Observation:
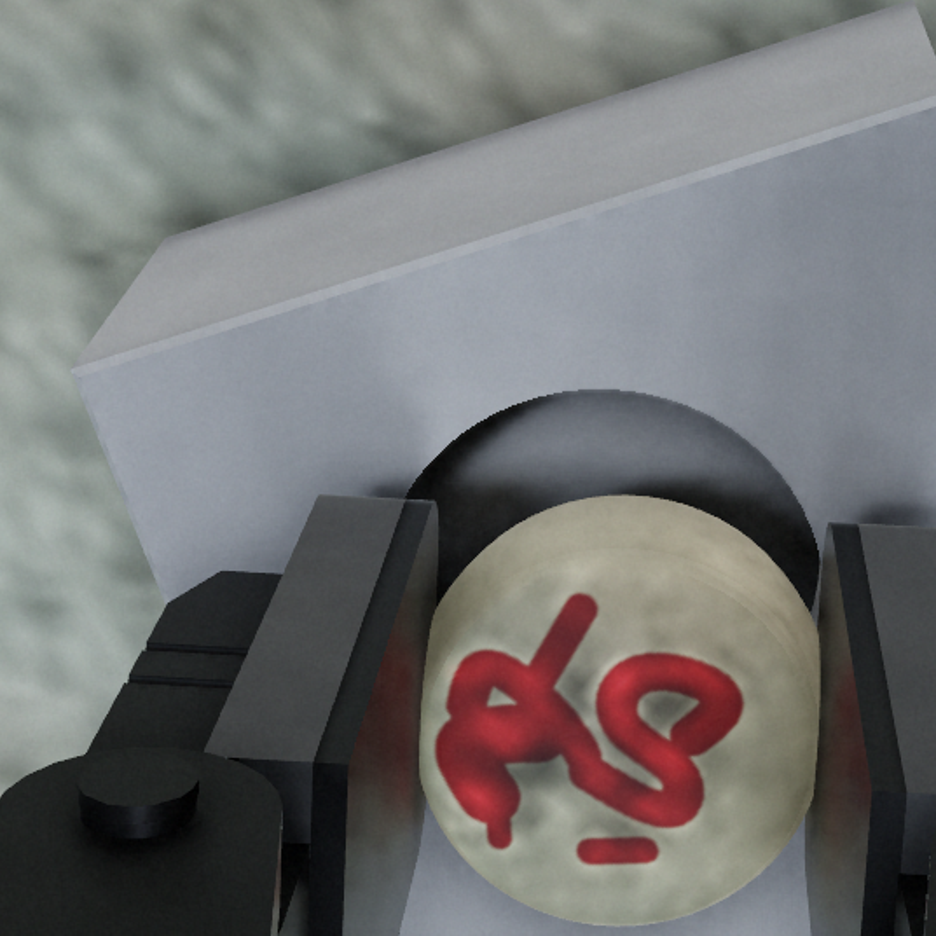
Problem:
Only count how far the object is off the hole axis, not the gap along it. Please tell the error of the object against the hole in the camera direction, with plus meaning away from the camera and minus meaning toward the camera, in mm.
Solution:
+4 mm

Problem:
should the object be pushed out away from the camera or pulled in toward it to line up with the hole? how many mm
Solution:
pulled in toward the camera, 4 mm

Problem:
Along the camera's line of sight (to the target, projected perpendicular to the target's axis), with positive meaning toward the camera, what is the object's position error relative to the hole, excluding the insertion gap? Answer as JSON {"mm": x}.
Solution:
{"mm": -4}

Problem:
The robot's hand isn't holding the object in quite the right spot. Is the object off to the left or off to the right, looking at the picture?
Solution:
It's off to the right.
